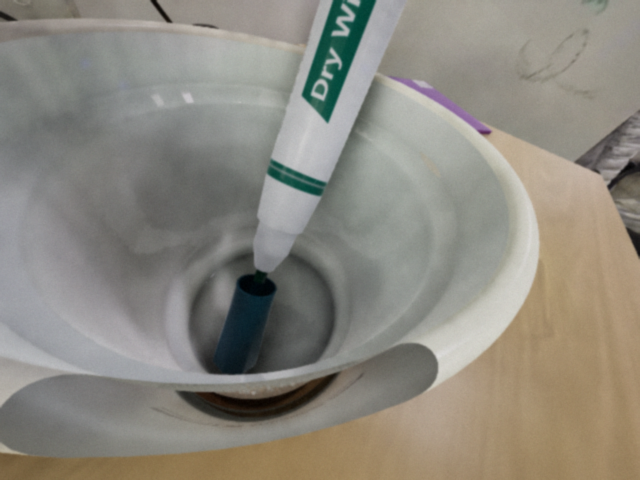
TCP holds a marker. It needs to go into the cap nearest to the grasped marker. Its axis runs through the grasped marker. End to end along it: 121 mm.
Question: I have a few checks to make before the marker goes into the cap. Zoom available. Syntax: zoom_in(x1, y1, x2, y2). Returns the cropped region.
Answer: zoom_in(210, 210, 310, 310)
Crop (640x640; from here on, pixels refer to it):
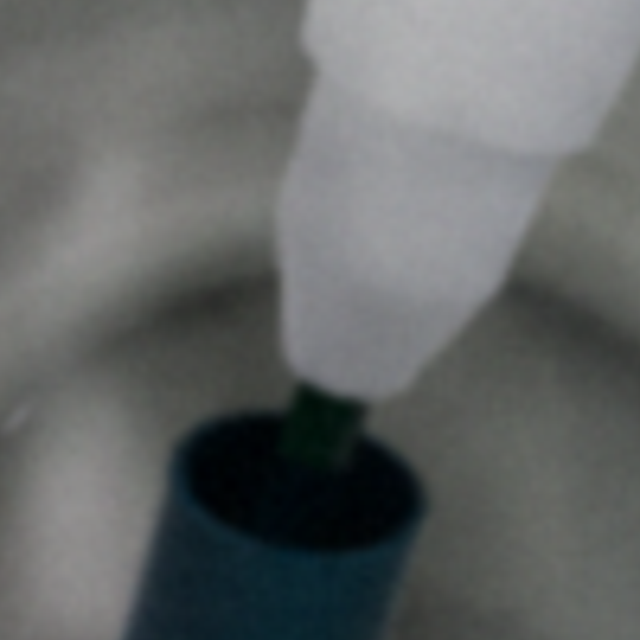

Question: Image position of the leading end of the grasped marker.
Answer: (310, 470)

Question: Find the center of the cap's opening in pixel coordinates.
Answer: (303, 480)

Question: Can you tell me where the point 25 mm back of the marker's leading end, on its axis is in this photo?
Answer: (460, 73)

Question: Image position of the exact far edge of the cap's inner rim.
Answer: (321, 421)

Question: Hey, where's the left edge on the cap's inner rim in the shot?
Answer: (185, 451)

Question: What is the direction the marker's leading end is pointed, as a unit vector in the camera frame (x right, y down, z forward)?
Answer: [-0.39, 0.87, 0.31]

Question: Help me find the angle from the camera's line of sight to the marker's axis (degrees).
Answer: 56 degrees

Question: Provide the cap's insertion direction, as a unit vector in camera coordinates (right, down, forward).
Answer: [-0.34, 0.89, 0.30]

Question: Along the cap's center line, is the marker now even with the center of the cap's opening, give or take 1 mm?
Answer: Yes

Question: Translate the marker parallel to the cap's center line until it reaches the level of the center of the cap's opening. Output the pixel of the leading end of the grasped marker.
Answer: (307, 480)

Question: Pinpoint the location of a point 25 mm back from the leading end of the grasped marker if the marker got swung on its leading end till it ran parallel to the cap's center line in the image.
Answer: (436, 60)

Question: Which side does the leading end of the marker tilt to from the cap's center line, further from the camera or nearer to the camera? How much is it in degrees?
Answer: Further, 2 degrees

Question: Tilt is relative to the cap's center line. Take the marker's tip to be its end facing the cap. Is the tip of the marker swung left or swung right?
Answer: It's swung left.

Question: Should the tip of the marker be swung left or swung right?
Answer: It should be swung right.

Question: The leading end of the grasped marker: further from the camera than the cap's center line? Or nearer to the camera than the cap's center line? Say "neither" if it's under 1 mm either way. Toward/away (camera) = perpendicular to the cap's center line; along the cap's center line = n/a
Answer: neither

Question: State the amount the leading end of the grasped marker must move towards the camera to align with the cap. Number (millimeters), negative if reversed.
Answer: 0
